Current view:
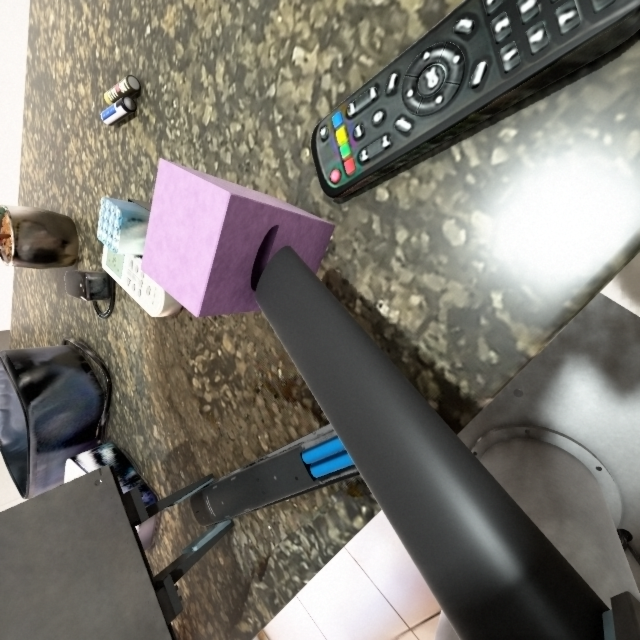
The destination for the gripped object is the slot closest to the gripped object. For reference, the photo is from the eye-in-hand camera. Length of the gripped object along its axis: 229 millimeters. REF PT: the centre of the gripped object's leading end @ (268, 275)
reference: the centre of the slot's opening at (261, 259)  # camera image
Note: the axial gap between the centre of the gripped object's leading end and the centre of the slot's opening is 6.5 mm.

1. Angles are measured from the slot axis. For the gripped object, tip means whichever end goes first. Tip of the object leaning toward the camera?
No
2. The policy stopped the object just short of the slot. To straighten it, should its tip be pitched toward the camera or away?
Its tip should be pitched toward the camera.
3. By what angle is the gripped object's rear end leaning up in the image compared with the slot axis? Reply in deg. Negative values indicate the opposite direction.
-14.8
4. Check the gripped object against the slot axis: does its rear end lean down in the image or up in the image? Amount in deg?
14.8° down
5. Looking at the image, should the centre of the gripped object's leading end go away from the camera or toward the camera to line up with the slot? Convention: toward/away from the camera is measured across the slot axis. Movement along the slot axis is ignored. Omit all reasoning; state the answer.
toward
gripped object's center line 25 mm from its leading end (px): (287, 303)
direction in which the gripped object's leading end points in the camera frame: [-0.48, -0.64, 0.60]
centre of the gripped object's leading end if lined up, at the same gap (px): (269, 264)
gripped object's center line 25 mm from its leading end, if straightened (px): (302, 296)
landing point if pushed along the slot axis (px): (260, 270)
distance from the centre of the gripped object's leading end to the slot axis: 6.2 mm
